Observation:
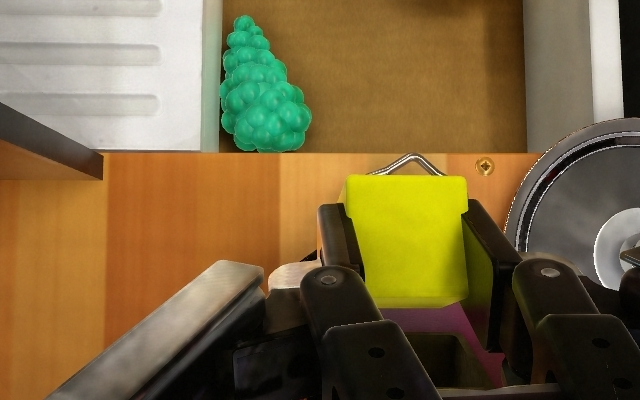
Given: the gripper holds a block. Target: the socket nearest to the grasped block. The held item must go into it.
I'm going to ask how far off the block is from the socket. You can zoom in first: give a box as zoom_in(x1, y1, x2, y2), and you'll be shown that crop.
zoom_in(200, 40, 560, 400)
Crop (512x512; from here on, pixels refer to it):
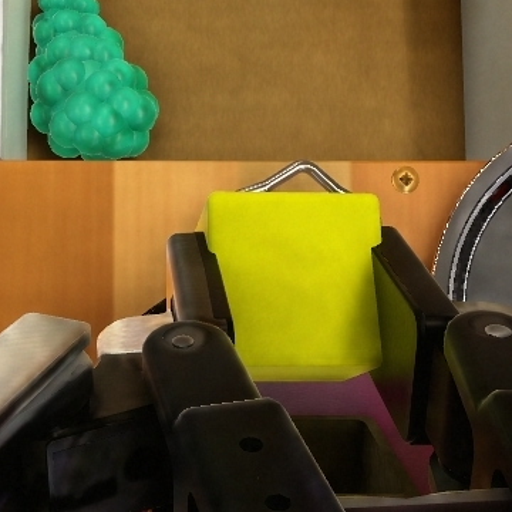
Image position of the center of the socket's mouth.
(298, 453)
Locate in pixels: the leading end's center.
(285, 374)
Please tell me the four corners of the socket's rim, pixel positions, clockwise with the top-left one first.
(205, 418), (363, 419), (407, 494), (219, 493)
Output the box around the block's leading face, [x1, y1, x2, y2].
[193, 365, 392, 382]
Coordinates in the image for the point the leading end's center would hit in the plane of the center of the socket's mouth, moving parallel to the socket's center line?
(280, 467)
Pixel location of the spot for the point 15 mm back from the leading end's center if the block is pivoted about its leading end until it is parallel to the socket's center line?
(289, 291)
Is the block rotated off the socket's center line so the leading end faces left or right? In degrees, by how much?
5.1 degrees right
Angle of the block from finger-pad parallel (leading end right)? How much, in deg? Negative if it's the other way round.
-2.2
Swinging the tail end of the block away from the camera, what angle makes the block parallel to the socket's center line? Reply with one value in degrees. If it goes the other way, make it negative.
-25.1
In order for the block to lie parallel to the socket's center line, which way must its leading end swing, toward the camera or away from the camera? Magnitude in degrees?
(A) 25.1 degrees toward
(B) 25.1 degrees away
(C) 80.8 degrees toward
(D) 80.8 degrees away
B
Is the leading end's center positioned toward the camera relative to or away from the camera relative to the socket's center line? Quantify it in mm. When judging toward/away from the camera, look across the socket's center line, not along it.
6.8 mm toward
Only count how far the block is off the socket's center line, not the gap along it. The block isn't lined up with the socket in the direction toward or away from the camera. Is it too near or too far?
Too near
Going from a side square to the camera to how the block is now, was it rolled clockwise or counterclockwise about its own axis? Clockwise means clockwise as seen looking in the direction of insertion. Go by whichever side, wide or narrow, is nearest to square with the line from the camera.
counterclockwise
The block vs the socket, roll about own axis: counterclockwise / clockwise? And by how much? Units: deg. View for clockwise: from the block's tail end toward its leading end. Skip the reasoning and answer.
2.0 degrees counterclockwise
